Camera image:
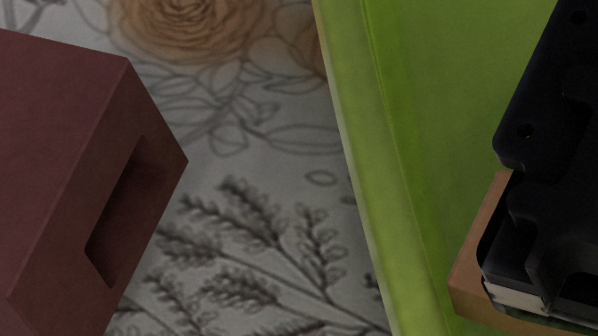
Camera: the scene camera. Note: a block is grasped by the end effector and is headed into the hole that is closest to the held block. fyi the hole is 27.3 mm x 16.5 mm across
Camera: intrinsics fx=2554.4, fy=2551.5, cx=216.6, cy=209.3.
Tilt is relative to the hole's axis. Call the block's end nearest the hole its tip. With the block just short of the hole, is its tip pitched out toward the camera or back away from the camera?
Out toward the camera
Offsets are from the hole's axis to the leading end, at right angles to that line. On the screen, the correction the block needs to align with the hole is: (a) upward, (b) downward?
(b) downward
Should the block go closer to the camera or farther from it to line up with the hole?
Closer
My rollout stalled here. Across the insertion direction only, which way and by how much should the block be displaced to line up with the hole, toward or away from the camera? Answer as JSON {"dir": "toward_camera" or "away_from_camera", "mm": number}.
{"dir": "toward_camera", "mm": 2.4}
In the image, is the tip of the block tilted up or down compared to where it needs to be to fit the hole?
up
